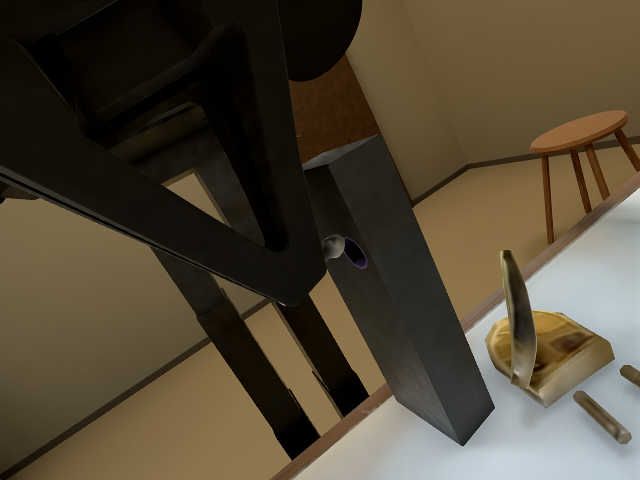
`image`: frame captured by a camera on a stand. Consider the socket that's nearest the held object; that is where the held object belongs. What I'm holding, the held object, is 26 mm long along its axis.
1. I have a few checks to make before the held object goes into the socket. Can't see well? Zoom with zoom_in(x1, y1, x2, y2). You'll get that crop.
zoom_in(270, 170, 390, 290)
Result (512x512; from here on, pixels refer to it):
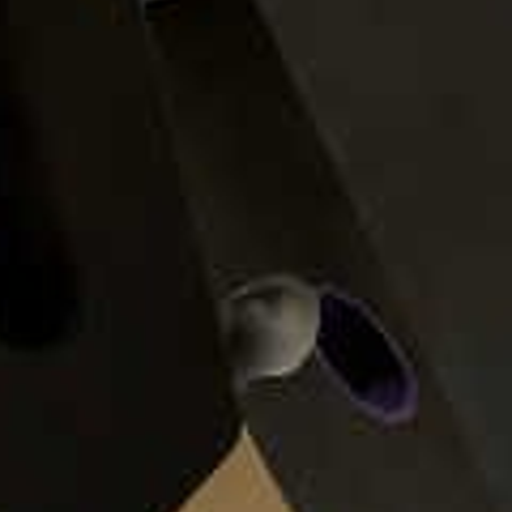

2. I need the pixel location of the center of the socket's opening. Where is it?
(357,354)

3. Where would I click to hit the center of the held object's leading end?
(298,294)

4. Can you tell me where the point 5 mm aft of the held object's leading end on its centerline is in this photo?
(256,340)

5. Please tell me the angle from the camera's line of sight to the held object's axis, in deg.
59

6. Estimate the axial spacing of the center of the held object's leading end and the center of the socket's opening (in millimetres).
3

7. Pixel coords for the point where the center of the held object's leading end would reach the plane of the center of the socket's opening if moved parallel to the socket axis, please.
(325,275)

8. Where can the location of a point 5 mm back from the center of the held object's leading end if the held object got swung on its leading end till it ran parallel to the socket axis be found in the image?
(244,332)

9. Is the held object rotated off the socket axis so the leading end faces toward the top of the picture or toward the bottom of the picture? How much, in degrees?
11° up

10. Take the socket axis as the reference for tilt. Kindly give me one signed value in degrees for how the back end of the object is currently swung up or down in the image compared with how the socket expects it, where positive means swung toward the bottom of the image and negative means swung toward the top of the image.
+11°

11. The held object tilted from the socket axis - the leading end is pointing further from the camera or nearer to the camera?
further

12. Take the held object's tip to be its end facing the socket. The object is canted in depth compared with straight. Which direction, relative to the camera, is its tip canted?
Away from the camera

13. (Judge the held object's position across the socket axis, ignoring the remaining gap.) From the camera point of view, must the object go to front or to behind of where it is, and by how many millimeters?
To behind, 3 mm

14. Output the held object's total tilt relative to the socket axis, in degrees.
12
